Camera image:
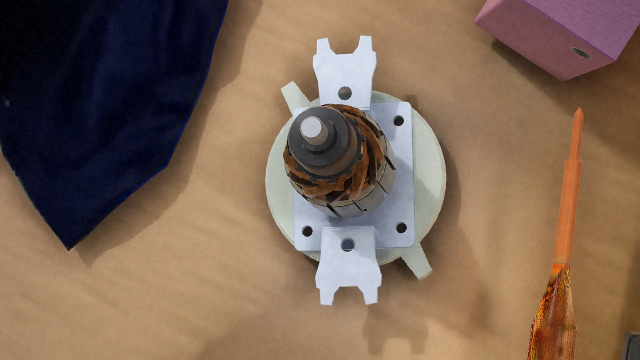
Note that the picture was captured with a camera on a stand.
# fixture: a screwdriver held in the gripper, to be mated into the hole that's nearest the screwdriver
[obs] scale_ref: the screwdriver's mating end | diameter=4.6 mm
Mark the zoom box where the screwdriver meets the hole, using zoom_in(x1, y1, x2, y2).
zoom_in(430, 20, 640, 230)
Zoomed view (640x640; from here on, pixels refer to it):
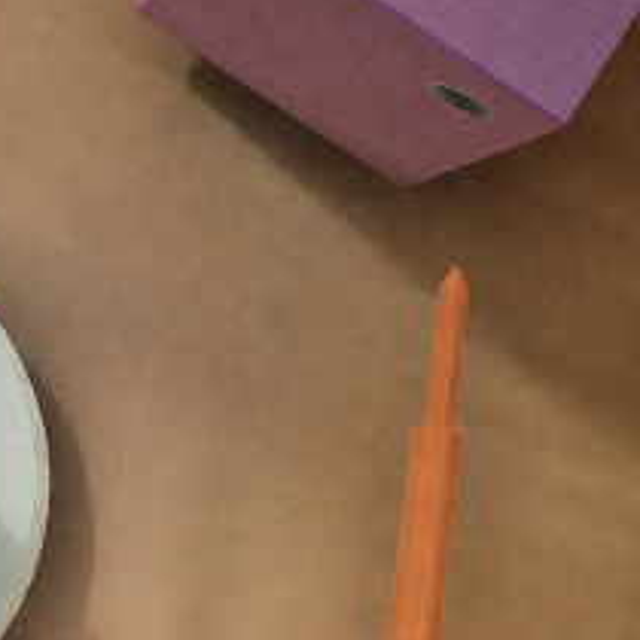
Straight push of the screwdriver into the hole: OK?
Not yet. Swing the screwdriver's tail end 25° left and 3° to the near side, pivoting on its leading end. Shift the screwdriver 8 mm left and 3 mm to the near side. Then slide it straight in.
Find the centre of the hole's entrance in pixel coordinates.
(460, 101)
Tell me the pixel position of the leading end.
(457, 267)
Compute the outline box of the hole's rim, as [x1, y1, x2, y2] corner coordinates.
[433, 84, 488, 119]
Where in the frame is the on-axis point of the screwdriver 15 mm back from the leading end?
(437, 431)
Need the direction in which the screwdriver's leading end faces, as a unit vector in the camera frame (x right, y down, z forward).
[0.13, -0.99, 0.06]
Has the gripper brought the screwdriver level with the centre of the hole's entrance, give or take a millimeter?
No
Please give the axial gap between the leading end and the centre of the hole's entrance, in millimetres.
13
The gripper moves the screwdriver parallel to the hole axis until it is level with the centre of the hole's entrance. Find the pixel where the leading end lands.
(530, 151)
